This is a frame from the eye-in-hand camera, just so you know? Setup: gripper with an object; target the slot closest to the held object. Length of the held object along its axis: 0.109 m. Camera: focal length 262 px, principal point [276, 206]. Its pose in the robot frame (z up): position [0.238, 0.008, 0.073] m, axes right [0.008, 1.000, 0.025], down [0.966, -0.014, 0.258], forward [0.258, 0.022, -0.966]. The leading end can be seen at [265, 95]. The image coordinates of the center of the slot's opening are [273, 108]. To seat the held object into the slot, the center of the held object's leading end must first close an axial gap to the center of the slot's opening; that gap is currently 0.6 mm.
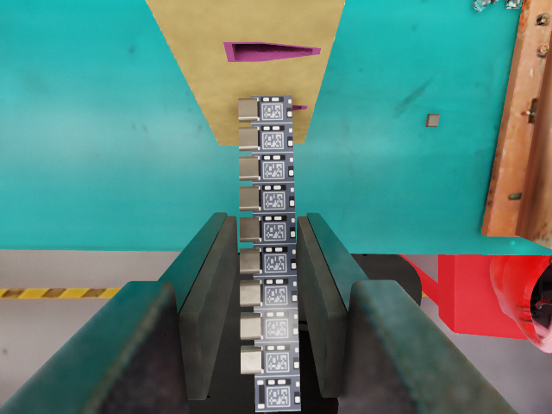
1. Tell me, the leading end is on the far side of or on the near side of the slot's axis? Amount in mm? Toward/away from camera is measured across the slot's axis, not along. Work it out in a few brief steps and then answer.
Leading end at [265, 95], slot at [273, 108]
Gap along the axis ≈ 0.6 mm
Pushed straight in, it lands at [265, 94]
Its miss has a component of 14.2 px to the near side
Scale that way ≈ 1.45 px/mm
Offset = 14.2 / 1.45 = 9.8 mm
Answer: near side, 9.8 mm
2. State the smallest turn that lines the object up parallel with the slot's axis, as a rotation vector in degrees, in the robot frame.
[0, -4, 0]
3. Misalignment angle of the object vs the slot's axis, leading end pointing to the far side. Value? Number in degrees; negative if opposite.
-4
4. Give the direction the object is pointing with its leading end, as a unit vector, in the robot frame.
[-0.94, -0.02, -0.34]
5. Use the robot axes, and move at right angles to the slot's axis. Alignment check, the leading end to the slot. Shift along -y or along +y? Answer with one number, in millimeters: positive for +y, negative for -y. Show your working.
Move right ≈ 2.9 mm, along [-0.01, 1.00, 0.00]
Move to the far side ≈ 9.8 mm, along [0.41, 0.01, -0.91]
y: 2.9 × 1.0 + 9.8 × 0.01 = 3.0 mm
Answer: 3.0
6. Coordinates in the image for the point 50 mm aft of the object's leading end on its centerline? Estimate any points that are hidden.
[269, 231]
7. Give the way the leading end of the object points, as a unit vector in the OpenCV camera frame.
[-0.04, -1.00, 0.09]
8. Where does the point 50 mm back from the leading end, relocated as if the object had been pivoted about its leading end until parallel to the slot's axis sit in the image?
[268, 231]
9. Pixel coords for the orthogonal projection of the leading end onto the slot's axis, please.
[273, 109]
